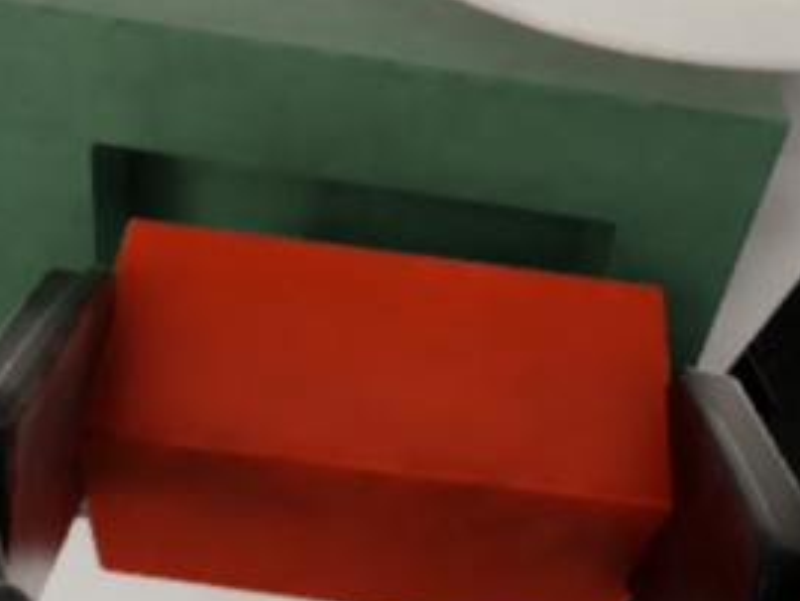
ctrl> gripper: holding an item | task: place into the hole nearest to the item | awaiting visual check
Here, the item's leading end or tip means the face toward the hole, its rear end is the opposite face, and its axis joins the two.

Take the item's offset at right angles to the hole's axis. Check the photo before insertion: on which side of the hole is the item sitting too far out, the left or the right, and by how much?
The right, 5.8 mm

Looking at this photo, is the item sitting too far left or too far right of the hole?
It's sitting too far right.

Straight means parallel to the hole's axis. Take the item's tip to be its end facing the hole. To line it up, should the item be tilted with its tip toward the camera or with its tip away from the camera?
Tilt it 13° with its tip away from the camera.

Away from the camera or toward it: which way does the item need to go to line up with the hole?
away

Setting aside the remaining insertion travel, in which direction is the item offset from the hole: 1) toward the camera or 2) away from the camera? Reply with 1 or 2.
1

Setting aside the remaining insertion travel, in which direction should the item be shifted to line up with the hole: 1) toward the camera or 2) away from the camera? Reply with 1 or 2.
2
